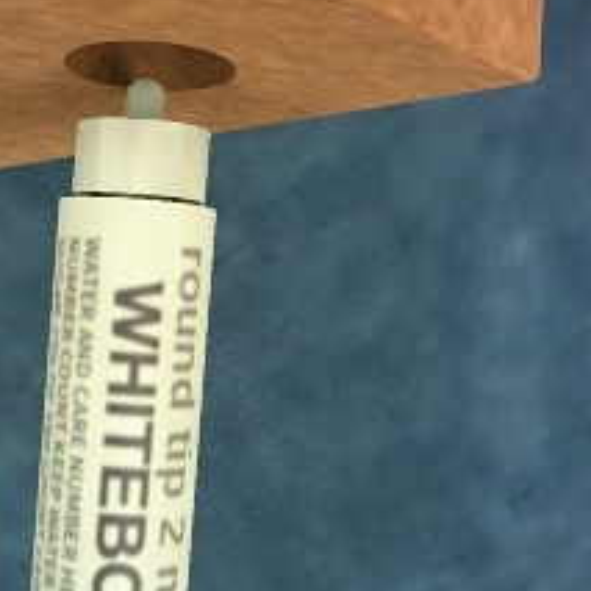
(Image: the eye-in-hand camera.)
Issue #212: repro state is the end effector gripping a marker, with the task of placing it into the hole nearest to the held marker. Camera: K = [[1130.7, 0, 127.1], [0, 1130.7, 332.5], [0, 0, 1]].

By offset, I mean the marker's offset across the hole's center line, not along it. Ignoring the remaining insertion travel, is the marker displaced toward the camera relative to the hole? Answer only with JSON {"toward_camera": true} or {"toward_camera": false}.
{"toward_camera": false}

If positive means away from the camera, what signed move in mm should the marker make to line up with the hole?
-2.9 mm

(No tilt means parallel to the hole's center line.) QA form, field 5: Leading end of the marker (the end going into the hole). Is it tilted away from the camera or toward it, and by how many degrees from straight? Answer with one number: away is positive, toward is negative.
-5°

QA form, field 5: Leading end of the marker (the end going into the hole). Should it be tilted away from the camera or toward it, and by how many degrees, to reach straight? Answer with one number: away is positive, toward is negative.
5°
